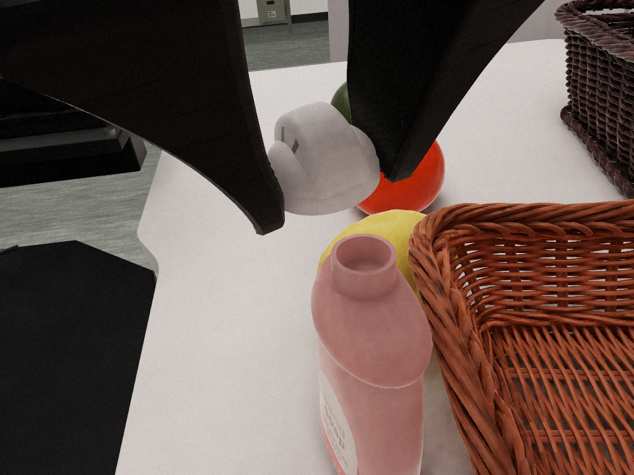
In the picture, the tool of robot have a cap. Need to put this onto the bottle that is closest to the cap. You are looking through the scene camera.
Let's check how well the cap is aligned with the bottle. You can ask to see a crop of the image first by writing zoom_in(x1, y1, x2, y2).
zoom_in(210, 50, 490, 330)
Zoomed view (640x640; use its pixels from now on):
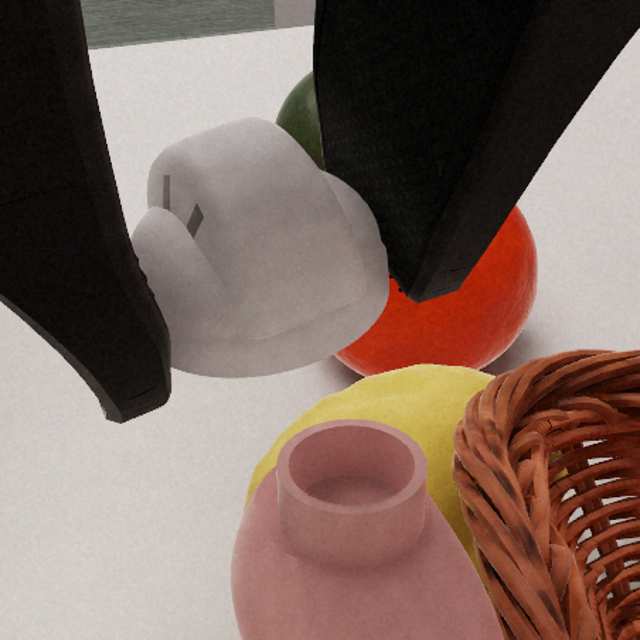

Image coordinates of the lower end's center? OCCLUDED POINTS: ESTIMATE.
x=260, y=302

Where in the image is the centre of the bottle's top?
x=350, y=463

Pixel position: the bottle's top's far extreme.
x=347, y=418

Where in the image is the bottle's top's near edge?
x=355, y=514

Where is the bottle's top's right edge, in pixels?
x=427, y=461

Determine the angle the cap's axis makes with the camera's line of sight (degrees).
56.5

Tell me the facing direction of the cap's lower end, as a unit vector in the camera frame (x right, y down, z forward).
[0.16, 0.74, 0.65]

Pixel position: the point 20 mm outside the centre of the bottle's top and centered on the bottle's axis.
x=350, y=328

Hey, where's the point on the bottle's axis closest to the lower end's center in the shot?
x=350, y=287

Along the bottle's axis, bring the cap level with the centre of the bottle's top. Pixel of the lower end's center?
x=271, y=479

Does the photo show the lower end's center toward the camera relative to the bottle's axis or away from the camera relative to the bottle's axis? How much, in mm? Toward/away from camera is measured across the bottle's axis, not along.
2.6 mm toward

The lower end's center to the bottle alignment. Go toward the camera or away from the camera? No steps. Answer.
away

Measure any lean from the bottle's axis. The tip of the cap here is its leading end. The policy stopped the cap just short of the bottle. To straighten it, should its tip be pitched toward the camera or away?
Its tip should be pitched toward the camera.

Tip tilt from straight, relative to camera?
4.1° away from the camera.

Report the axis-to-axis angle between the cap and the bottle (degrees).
6.7
